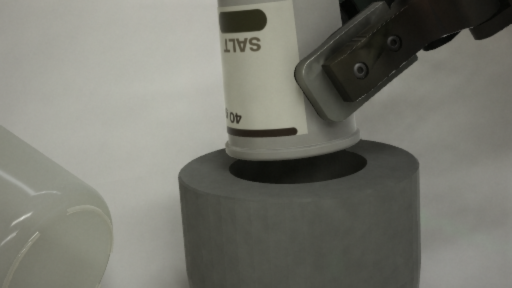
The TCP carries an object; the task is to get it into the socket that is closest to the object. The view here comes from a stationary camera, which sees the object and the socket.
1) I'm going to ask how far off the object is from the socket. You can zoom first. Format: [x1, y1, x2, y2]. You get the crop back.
[130, 0, 410, 280]
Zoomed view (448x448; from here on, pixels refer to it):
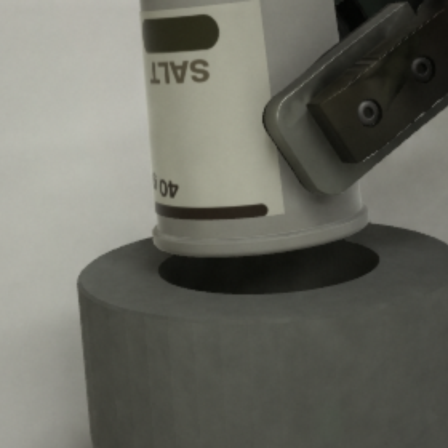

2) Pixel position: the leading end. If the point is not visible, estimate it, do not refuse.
[261, 234]

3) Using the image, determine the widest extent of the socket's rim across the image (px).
221

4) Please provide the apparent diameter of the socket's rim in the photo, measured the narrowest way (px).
57

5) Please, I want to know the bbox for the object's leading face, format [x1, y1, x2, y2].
[154, 212, 369, 258]

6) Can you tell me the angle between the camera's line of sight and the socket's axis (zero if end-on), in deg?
75

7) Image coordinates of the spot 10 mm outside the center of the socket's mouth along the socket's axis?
[265, 215]

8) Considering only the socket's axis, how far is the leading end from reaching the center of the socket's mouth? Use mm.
6.2 mm

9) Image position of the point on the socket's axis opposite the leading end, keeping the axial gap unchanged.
[266, 233]

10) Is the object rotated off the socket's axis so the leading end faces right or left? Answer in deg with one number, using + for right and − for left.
3

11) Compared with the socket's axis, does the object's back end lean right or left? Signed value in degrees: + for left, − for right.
3

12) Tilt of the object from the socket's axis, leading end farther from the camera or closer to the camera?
closer

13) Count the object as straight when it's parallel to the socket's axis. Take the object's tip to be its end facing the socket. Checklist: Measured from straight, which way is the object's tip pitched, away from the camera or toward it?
The tip is pitched 3° toward the camera.
